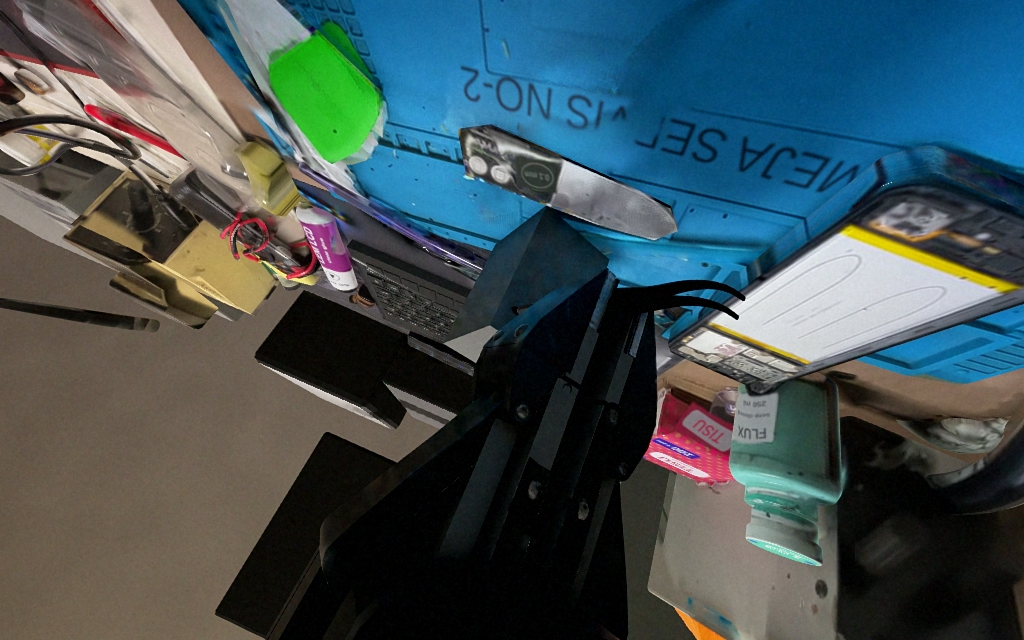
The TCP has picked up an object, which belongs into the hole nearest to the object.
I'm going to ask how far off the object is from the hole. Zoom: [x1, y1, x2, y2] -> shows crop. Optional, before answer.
[470, 250, 570, 350]
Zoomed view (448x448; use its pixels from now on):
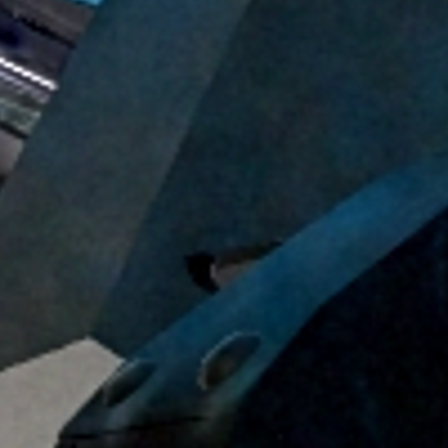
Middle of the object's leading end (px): (229, 284)
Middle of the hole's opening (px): (228, 287)
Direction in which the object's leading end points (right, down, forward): [-0.44, 0.03, 0.90]
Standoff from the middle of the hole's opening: 2.8 mm
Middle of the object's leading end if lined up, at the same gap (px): (241, 282)

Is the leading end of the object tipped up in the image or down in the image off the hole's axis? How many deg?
7 degrees up

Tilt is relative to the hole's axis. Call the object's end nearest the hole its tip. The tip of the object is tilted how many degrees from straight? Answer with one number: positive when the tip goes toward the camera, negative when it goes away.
-8°

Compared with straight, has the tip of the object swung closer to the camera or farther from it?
farther

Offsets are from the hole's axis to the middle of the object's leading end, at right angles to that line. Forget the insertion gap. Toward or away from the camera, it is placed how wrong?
Too much toward the camera

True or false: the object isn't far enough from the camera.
True
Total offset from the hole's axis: 1.7 mm
